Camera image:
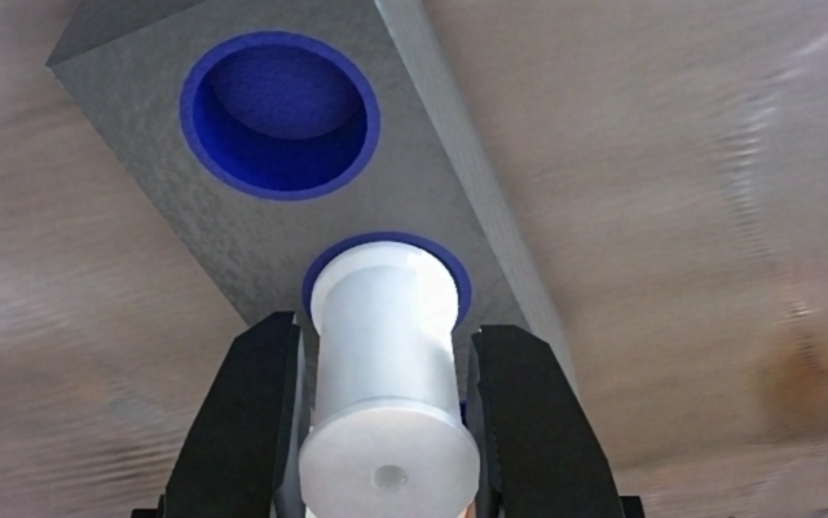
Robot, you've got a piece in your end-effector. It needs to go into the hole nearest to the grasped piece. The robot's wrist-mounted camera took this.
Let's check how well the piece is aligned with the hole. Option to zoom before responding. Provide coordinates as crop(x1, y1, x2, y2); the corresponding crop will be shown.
crop(160, 28, 650, 518)
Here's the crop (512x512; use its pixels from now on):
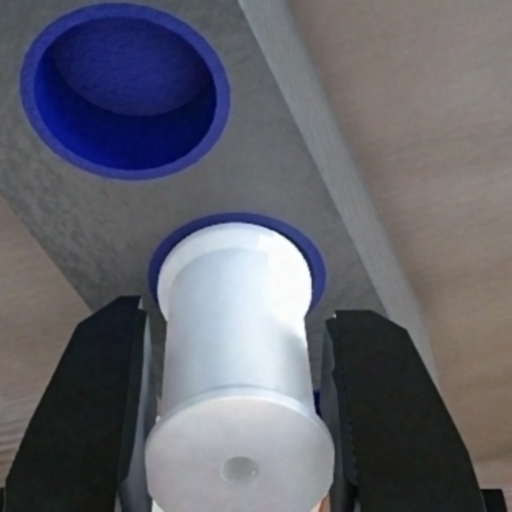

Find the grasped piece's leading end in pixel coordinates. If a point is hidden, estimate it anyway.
(234, 287)

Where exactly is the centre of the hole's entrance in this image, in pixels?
(237, 280)

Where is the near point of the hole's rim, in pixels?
(237, 221)

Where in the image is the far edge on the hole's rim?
(237, 333)

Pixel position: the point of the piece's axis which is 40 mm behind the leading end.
(238, 429)

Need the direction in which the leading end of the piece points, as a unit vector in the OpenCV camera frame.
[-0.04, -0.54, 0.84]

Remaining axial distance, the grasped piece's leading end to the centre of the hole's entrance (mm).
2 mm

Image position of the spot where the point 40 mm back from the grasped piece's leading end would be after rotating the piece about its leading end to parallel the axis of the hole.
(234, 456)

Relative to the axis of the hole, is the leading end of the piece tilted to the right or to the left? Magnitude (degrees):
left, 1.0°

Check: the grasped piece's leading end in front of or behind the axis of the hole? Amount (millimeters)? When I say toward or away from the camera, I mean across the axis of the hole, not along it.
in front, 1 mm

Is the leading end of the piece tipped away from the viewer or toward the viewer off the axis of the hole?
away

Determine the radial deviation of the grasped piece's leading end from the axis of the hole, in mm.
1 mm
